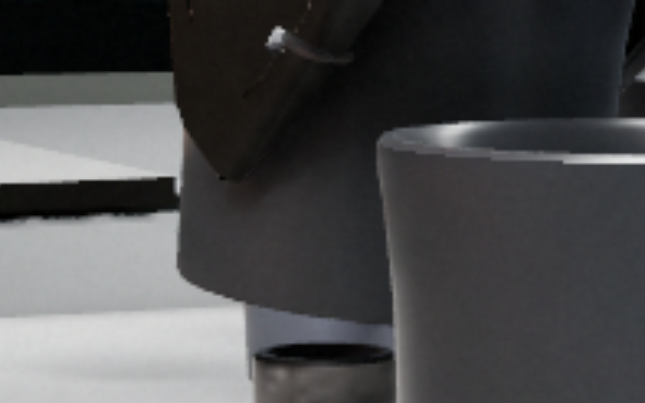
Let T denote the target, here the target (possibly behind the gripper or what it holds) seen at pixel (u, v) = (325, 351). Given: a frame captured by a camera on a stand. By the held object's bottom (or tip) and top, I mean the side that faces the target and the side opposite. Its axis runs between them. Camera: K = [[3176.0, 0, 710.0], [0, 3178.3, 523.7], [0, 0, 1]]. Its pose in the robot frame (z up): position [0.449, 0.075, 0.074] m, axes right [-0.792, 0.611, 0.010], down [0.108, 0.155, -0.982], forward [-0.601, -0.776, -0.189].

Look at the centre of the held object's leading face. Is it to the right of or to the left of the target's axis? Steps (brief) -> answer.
Bottom at (386, 286), target at (325, 351)
Gap along the axis ≈ 7.1 mm
Pushed straight on, it lands at (386, 342)
Its miss has a component of 61.3 px to the right
Scale that way ≈ 8.06 px/mm
Offset = 61.3 / 8.06 = 7.6 mm
Answer: right
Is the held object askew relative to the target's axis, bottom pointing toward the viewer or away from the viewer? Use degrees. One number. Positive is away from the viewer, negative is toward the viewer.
4
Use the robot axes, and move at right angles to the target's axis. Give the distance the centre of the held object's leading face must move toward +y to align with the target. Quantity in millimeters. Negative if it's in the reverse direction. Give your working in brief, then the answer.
Move to the right ≈ -7.6 mm, along [-0.85, 0.52, 0.00]
Move away from the viewer ≈ -7.9 mm, along [-0.52, -0.85, 0.00]
y: -7.6 × 0.52 + -7.9 × -0.85 = 2.8 mm
Answer: 2.8
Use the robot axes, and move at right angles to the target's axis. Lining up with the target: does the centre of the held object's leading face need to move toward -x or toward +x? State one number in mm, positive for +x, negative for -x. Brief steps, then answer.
Move to the right ≈ -7.6 mm, along [-0.85, 0.52, 0.00]
Move away from the viewer ≈ -7.9 mm, along [-0.52, -0.85, 0.00]
x: -7.6 × -0.85 + -7.9 × -0.52 = 10.6 mm
Answer: 10.6
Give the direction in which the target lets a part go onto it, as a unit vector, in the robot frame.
[0.00, 0.00, -1.00]
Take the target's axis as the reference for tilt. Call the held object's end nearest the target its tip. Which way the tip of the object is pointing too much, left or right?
It points too much to the left.
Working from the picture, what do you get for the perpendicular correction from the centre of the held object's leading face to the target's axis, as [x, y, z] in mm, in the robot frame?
[10.6, 2.8, 0.0]
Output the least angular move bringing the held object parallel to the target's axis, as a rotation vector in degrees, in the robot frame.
[6, 3, 0]
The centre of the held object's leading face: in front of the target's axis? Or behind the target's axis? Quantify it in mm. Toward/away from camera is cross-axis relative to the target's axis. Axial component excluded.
Hard to tell from this view: somewhere between 3.0 mm behind and 16.0 mm behind. I'd look again from closer, or from another side.
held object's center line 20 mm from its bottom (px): (400, 128)
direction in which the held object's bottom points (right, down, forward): [-0.11, 0.96, 0.24]
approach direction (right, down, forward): [-0.01, 0.98, 0.19]
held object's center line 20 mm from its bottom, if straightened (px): (384, 126)
